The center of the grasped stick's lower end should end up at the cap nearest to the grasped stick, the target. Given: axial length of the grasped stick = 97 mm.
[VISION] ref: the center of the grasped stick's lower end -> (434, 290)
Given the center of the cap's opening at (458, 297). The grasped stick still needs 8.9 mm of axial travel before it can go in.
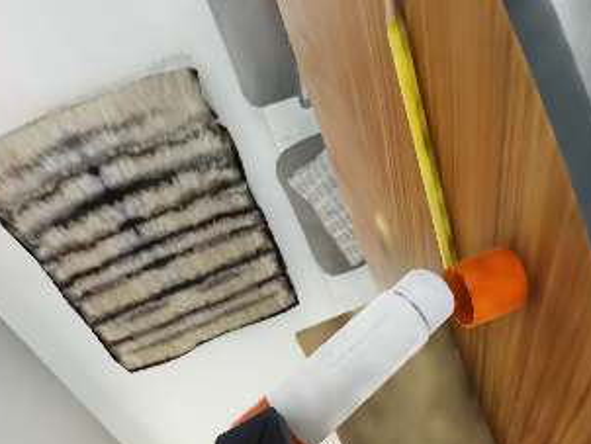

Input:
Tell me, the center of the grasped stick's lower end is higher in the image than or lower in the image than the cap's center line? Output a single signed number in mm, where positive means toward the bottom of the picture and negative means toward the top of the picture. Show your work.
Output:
Leading end at (434, 290), cap at (458, 297)
Gap along the axis ≈ 8.9 mm
Pushed straight in, it lands at (453, 282)
Its miss has a component of 16.1 px toward the top of the picture
Scale that way ≈ 2.38 px/mm
Offset = 16.1 / 2.38 = 6.8 mm
Answer: -6.8
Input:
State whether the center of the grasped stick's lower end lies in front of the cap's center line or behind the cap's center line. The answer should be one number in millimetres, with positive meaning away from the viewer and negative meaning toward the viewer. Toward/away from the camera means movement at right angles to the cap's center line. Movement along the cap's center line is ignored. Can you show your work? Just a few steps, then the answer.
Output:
Leading end at (434, 290), cap at (458, 297)
Gap along the axis ≈ 8.9 mm
Pushed straight in, it lands at (453, 282)
Its miss has a component of 0.5 px toward the viewer
Scale that way ≈ 0.95 px/mm
Offset = 0.5 / 0.95 = 0.5 mm
Answer: -0.5
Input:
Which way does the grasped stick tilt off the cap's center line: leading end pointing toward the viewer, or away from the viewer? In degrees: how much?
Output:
away, 13 deg
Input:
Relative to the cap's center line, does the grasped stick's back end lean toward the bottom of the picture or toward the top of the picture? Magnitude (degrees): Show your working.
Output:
Leading end at (434, 290)
50 mm back along its center line: (349, 370)
If it were straight, that would be at (324, 335)
The difference has a component of 41.2 px toward the bottom of the picture
At about 2.45 px/mm, that's 41.2 / 2.45 = 16.8 mm
Its back end leans asin(16.8 / 50) = 20° that way, so its leading end points toward the top of the picture
Answer: down, 20 deg
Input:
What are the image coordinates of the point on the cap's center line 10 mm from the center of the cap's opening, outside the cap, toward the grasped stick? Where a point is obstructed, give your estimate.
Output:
(436, 306)
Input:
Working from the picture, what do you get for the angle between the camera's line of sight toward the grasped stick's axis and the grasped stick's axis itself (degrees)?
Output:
60 deg
